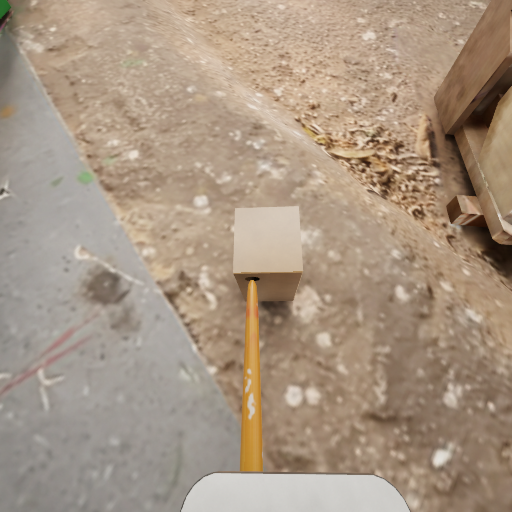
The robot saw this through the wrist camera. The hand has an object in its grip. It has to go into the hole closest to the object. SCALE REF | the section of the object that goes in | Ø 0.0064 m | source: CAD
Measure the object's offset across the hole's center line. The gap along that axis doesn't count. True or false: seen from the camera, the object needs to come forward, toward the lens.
False

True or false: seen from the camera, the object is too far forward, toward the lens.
True

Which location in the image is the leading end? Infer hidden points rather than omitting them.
(252, 280)

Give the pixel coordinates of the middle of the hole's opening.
(252, 279)

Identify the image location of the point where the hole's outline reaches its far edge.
(252, 281)

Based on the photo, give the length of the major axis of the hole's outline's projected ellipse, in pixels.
15

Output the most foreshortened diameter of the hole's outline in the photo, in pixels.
4

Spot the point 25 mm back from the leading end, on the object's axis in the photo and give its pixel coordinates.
(252, 327)

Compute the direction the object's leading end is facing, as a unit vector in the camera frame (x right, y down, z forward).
[0.00, -0.93, 0.37]

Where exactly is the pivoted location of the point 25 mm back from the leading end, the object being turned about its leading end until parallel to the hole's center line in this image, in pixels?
(252, 327)

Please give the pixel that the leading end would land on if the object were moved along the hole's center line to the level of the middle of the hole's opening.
(252, 274)
